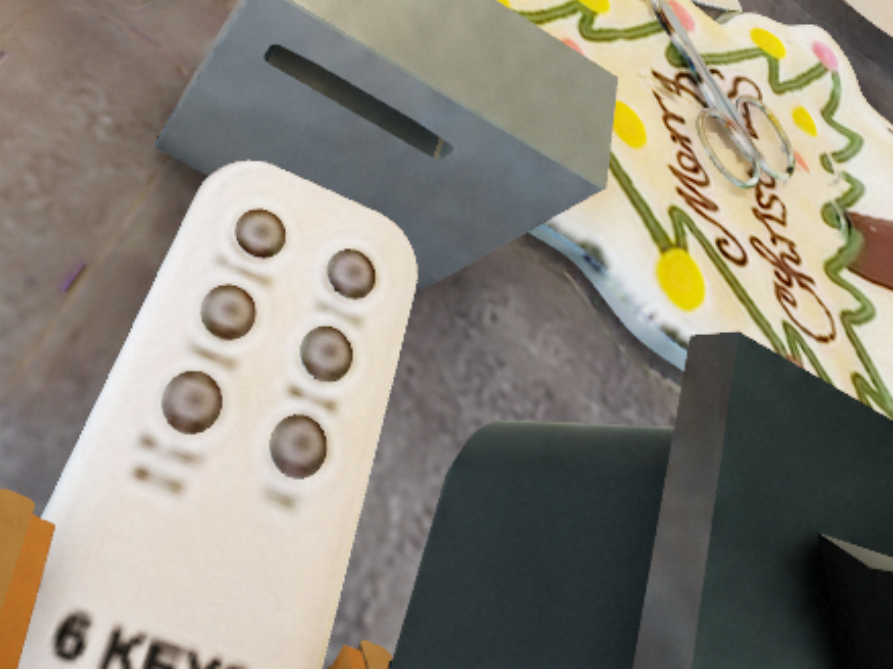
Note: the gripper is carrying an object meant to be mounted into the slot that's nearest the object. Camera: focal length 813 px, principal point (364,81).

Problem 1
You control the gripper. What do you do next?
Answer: Twist the object 7 degrees clockwise, as seen from its rear end. Then push it straight in.
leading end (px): (324,193)
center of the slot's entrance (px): (360,103)
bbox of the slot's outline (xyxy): [264, 44, 452, 158]
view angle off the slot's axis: 52 degrees
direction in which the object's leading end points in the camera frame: [0.26, -0.73, 0.63]
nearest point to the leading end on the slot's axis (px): (326,195)
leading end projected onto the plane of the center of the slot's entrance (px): (358,101)
